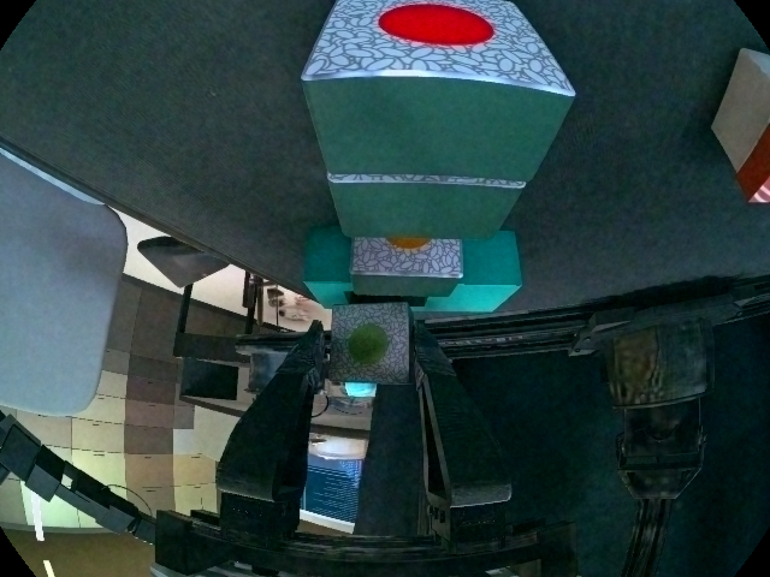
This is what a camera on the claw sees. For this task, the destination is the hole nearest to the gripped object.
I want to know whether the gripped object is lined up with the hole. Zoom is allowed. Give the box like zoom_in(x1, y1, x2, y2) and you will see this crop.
zoom_in(290, 230, 480, 420)
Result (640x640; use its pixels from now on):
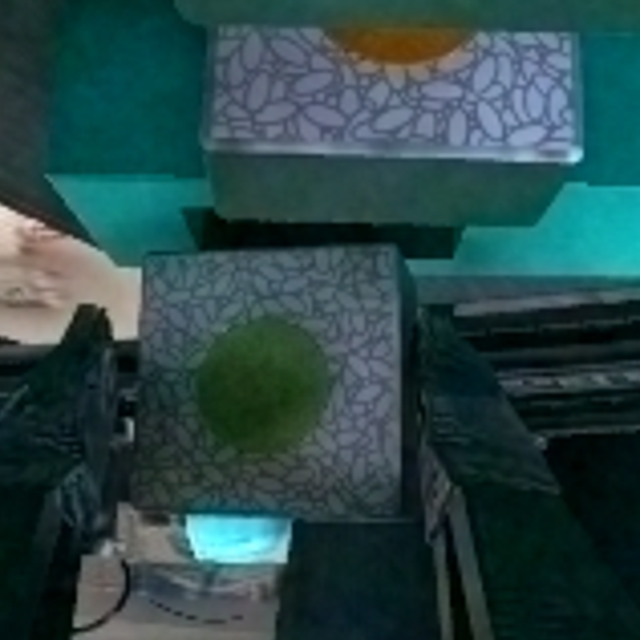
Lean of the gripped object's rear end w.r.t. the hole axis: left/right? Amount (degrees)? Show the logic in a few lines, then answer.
Leading end at (284, 264)
30 mm back along its center line: (278, 470)
If it were straight, that would be at (276, 470)
The difference has a component of 1.8 px right
At about 7.12 px/mm, that's 1.8 / 7.12 = 0.3 mm
Its rear end leans asin(0.3 / 30) = 1° that way, so its leading end points left
So: Right, 1°
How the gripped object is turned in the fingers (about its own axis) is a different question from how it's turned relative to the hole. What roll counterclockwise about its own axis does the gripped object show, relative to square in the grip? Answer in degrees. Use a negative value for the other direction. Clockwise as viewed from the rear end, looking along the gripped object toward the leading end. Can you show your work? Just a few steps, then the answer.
Across its leading end, its midline runs from (166, 268) to (408, 260)
Square in the fingers, that would run from (159, 261) to (408, 267)
So it's rolled about 13° counterclockwise
So: 13
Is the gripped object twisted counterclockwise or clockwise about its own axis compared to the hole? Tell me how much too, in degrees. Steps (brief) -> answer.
Across its leading end, its midline runs from (166, 268) to (408, 260)
Matched to the hole, that would run from (160, 262) to (409, 266)
So it's rolled about 11° counterclockwise
So: Counterclockwise, 11°
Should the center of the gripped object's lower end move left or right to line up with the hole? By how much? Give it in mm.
Right, 5.9 mm
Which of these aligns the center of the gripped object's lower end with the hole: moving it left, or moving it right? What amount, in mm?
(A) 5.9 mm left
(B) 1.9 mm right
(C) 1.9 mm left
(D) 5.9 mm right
D
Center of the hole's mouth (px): (325, 235)
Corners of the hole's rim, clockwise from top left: (178, 206), (470, 211), (452, 259), (200, 254)
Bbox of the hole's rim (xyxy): [178, 206, 470, 259]
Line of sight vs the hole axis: 73°
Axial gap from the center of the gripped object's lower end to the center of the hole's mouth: 3.6 mm
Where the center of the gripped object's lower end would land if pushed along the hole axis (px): (284, 241)
